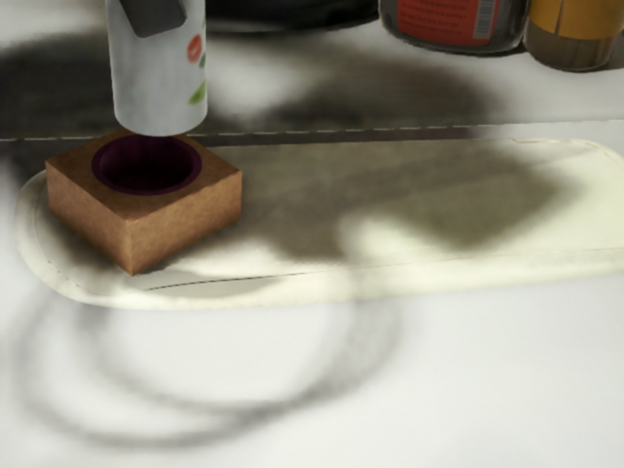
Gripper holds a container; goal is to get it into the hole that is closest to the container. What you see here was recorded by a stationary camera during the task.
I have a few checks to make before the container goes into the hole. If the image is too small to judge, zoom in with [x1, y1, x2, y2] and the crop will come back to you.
[0, 0, 290, 290]
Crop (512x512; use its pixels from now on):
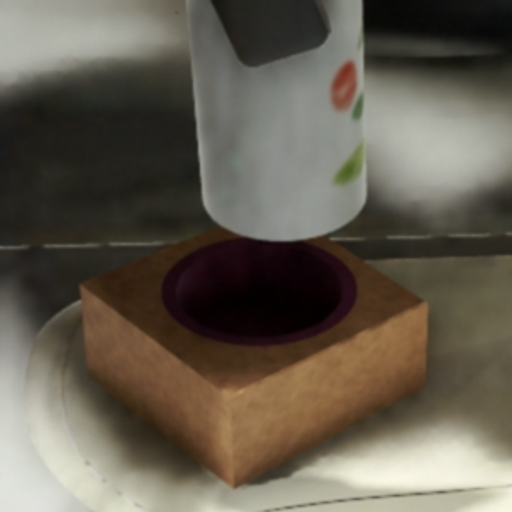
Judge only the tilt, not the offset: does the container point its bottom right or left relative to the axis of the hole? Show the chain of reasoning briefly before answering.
Bottom at [284, 195]
30 mm back along its center line: [279, 92]
If it were straight, that would be at [283, 90]
The difference has a component of 3.8 px left
At about 4.12 px/mm, that's 3.8 / 4.12 = 0.9 mm
Its top leans asin(0.9 / 30) = 2° that way, so its bottom points right
So: right
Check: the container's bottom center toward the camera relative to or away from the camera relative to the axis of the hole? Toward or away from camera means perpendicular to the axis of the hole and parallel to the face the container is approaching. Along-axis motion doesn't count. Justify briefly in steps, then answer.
Bottom at [284, 195], hole at [259, 289]
Gap along the axis ≈ 30.4 mm
Pushed straight in, it lands at [286, 294]
Its miss has a component of 5.1 px toward the camera
Scale that way ≈ 2.14 px/mm
Offset = 5.1 / 2.14 = 2.4 mm
So: toward
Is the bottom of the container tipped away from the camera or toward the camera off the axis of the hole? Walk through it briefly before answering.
If it were straight, the container would be seen about 58° from end-on
It's seen about 56° from end-on
Its top leans 58 - 56 = 2° toward the camera, so its bottom points away from the camera
So: away
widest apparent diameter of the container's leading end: 163 px
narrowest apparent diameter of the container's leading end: 90 px
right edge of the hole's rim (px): [342, 288]
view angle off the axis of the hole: 56 degrees
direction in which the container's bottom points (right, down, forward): [-0.04, 0.77, 0.64]
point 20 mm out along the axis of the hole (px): [258, 224]
